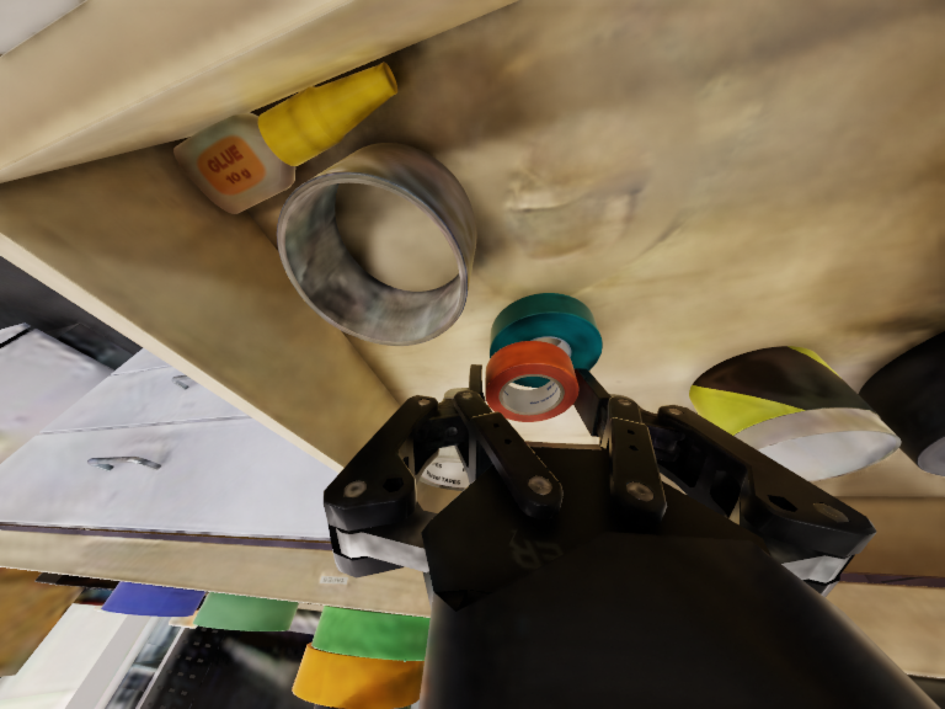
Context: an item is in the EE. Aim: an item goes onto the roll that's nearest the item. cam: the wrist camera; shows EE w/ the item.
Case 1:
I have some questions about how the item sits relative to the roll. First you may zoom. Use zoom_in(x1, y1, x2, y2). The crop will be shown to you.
zoom_in(360, 210, 640, 490)
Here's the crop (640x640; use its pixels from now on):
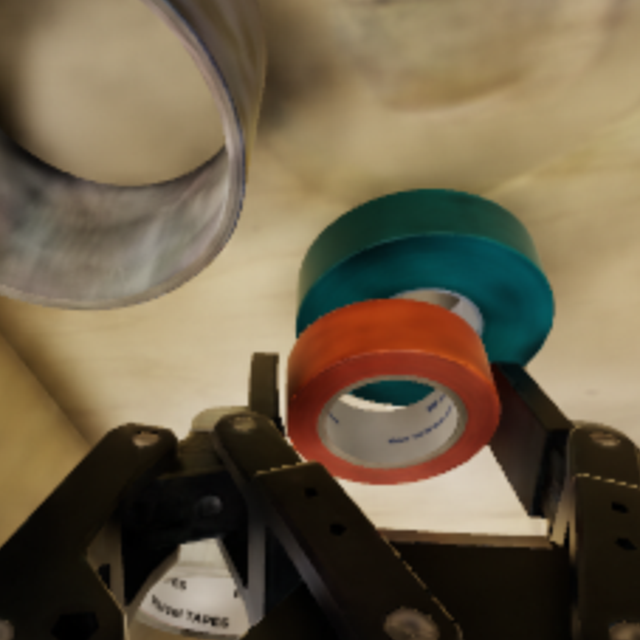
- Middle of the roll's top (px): (421, 333)
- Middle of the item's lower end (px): (383, 370)
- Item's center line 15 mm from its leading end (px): (389, 413)
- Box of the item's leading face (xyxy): [286, 297, 484, 431]
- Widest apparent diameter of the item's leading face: 199 px
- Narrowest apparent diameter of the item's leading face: 133 px
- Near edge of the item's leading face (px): (373, 296)
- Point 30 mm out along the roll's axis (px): (432, 418)
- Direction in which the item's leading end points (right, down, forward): [0.05, -0.67, 0.74]
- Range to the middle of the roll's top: 19.0 cm
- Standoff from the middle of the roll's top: 17 mm
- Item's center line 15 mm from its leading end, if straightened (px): (386, 416)

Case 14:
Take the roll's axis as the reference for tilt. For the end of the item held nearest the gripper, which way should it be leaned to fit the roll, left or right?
left

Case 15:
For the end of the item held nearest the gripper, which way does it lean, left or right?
right

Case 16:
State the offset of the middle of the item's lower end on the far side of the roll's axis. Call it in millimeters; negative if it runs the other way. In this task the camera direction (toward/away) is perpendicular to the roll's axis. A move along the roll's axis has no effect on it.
-5

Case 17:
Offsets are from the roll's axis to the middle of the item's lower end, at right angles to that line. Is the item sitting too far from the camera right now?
No

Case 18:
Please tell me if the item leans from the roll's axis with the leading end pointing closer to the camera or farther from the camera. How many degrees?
Farther, 4°

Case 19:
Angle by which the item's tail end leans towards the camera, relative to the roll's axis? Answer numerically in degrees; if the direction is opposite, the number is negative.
4
